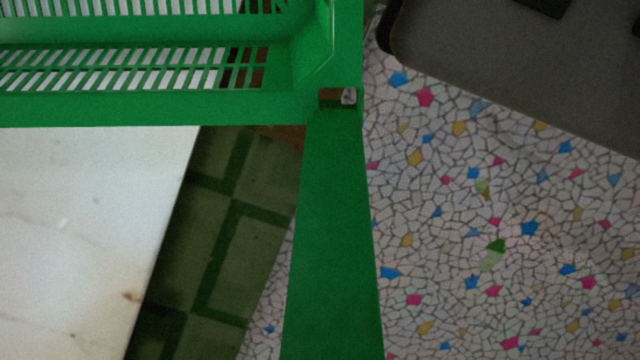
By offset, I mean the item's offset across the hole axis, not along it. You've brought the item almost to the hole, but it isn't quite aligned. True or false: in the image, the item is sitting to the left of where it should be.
True

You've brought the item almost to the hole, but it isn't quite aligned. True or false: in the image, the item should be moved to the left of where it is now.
False

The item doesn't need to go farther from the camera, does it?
No, it doesn't.
